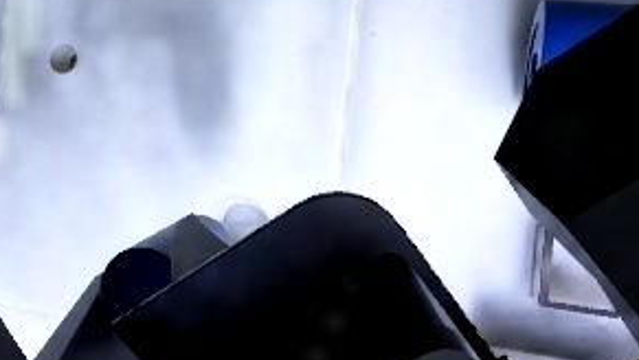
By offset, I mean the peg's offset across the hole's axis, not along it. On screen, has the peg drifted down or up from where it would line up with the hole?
Down
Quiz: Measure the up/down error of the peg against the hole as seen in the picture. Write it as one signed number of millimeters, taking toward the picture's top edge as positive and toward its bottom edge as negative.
-2.1 mm
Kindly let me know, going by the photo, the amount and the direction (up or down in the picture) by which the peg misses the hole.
Down, 2.1 mm
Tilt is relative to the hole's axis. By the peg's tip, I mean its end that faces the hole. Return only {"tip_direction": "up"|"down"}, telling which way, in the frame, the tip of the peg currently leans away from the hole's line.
{"tip_direction": "up"}
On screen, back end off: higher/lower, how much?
Lower, 4°
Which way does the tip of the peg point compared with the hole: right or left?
Left
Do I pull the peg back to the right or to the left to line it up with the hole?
right
